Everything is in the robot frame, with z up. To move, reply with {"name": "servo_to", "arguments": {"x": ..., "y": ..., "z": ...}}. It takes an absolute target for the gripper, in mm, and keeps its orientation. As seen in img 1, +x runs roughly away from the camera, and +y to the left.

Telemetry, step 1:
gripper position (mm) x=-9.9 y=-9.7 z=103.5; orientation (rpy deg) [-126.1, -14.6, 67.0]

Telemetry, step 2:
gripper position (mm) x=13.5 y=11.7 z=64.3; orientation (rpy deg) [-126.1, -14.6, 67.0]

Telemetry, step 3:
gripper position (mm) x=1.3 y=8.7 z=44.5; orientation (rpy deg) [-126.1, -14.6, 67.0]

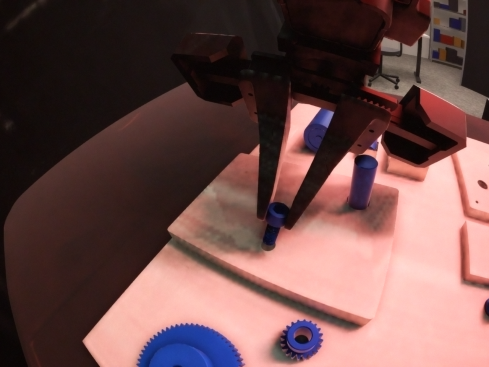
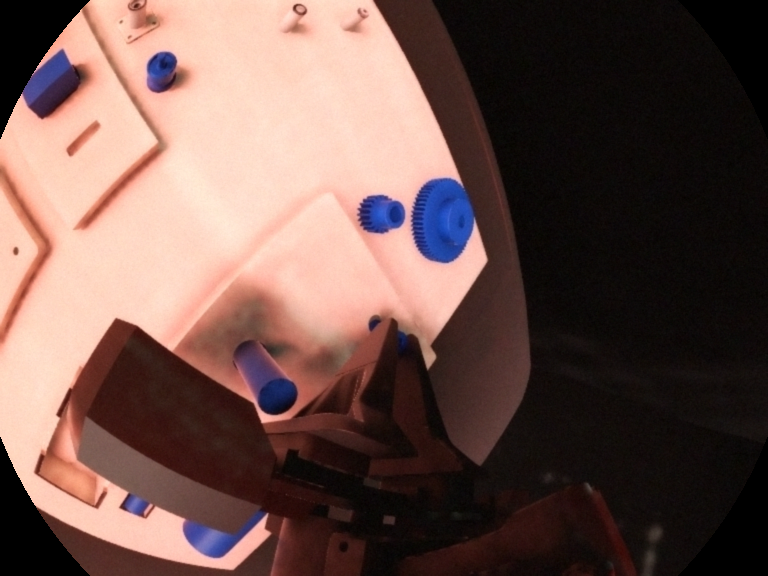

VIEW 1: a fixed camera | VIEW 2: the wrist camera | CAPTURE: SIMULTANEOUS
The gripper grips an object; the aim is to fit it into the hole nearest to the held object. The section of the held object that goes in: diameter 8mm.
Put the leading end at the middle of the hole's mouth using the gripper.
{"name": "servo_to", "arguments": {"x": -0.5, "y": 9.3, "z": 42.7}}
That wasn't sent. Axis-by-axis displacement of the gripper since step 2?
x=-12.2 y=-3.0 z=-19.8
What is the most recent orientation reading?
[-126.1, -14.6, 67.0]
